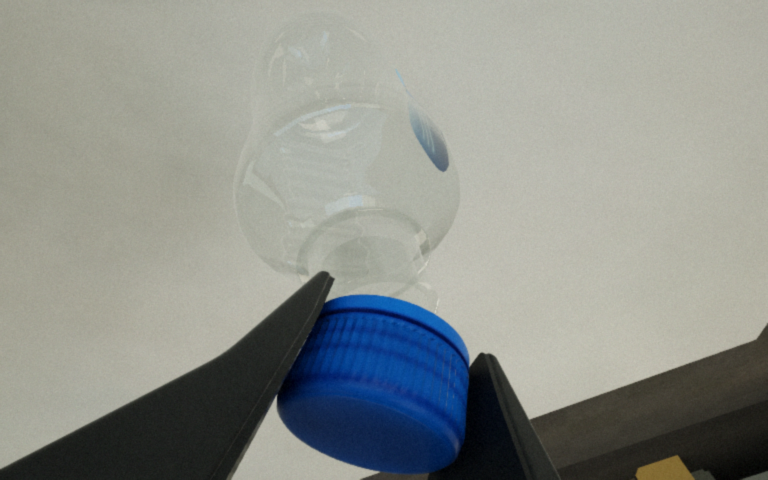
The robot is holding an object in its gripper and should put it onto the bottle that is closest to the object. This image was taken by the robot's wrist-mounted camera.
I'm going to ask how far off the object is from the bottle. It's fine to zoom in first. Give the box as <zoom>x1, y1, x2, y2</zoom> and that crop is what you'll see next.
<zoom>230, 200, 470, 440</zoom>
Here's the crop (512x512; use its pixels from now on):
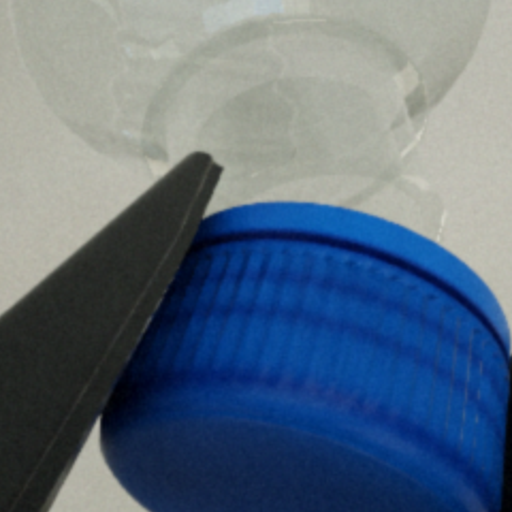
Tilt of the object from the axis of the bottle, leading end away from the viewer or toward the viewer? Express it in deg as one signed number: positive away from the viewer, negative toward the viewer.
4.3
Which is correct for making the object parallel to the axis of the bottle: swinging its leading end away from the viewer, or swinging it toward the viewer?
toward
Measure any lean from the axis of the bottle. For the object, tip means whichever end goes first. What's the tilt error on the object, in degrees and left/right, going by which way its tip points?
22.9° right
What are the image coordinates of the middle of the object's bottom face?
(330, 319)
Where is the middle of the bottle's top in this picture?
(315, 252)
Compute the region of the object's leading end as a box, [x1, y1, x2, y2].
[162, 200, 511, 411]
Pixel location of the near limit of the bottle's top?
(295, 164)
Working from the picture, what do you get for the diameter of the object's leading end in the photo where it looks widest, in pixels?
357
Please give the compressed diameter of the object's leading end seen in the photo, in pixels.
196
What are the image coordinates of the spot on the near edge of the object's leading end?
(309, 200)
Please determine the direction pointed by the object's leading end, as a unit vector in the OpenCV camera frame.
[0.21, -0.64, 0.74]
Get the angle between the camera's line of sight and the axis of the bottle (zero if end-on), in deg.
54.9
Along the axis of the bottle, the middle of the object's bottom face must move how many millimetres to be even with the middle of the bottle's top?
7.7 mm
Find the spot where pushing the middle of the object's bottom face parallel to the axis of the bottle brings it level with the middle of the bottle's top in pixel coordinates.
(315, 250)
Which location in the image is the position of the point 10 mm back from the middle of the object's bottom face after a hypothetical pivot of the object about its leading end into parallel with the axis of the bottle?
(354, 426)
